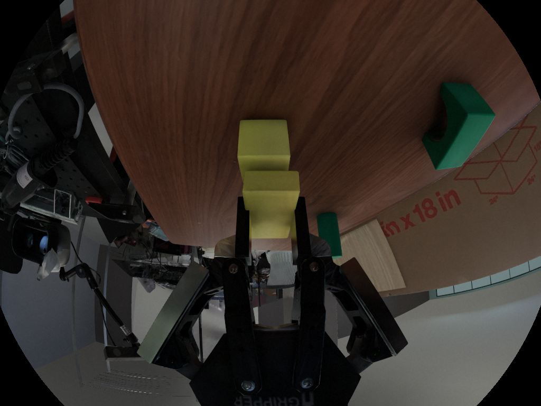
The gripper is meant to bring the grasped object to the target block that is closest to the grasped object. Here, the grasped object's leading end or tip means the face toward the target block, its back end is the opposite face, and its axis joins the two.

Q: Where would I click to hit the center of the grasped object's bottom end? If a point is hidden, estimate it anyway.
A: [270, 200]

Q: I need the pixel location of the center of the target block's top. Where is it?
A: [264, 171]

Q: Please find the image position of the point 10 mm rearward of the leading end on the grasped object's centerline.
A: [270, 213]

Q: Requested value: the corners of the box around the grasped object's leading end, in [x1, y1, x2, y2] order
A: [244, 169, 298, 221]

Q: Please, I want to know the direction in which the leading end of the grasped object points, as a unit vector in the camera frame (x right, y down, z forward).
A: [-0.02, -0.85, 0.53]

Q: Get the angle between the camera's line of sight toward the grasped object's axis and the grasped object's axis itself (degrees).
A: 57°

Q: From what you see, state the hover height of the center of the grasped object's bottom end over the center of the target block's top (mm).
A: 9 mm

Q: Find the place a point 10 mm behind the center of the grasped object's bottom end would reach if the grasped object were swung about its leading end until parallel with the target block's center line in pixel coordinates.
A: [271, 214]

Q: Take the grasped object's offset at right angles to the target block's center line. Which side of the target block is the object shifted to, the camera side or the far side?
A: The far side, 21 mm.

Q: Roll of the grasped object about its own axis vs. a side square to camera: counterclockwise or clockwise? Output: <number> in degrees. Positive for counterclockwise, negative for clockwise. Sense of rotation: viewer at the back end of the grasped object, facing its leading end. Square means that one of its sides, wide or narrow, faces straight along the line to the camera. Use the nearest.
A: -2

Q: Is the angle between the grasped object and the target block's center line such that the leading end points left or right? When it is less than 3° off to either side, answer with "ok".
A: ok

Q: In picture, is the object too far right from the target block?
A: Yes

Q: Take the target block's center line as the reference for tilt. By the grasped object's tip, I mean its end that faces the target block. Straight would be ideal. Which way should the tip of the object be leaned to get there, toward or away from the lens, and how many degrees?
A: Toward the lens, 8°
